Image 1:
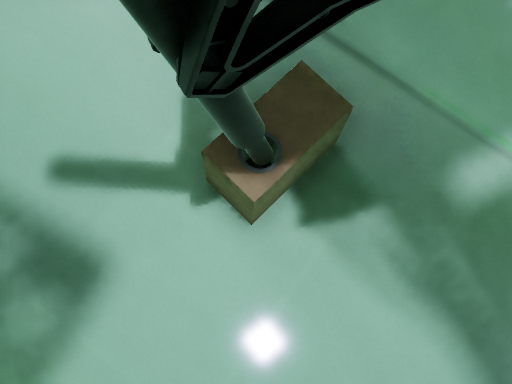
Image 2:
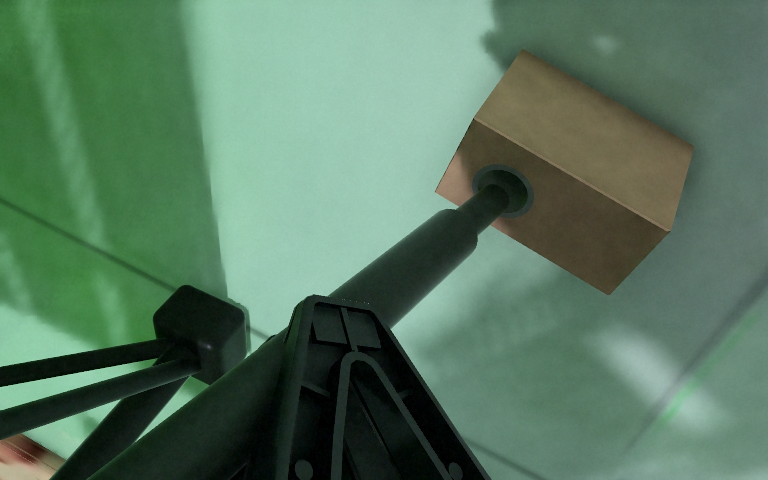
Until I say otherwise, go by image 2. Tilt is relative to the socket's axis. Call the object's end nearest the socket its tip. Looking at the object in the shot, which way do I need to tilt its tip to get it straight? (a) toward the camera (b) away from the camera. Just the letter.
a

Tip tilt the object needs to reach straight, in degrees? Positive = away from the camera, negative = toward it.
-11.1°

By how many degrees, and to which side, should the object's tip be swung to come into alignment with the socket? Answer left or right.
10.0 degrees, left

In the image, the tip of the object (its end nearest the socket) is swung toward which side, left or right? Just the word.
right

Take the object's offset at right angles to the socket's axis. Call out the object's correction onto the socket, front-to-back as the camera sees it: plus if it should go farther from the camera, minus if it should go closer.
-1.9 mm

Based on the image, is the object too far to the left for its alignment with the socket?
Yes

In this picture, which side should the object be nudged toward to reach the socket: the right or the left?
It should be nudged toward the right.

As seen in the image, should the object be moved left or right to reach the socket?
Right
